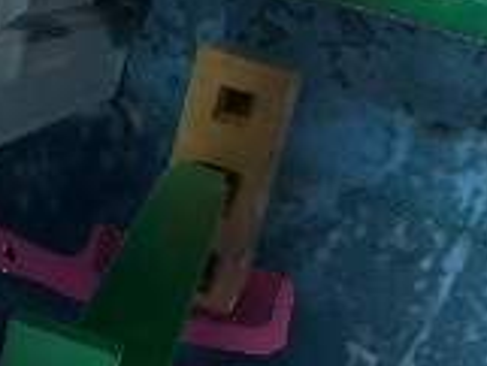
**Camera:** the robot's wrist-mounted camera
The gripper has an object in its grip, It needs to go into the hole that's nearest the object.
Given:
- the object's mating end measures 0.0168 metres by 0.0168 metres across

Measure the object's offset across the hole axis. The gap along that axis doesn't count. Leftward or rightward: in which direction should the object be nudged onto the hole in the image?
Rightward
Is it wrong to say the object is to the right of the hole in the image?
Yes
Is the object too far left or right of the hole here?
left
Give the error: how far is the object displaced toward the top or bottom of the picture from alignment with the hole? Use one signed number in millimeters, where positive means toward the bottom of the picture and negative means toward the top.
-1.9 mm
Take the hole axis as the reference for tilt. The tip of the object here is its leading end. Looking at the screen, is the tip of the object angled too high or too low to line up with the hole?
Too high
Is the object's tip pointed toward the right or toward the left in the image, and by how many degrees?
Toward the left, 7.9°
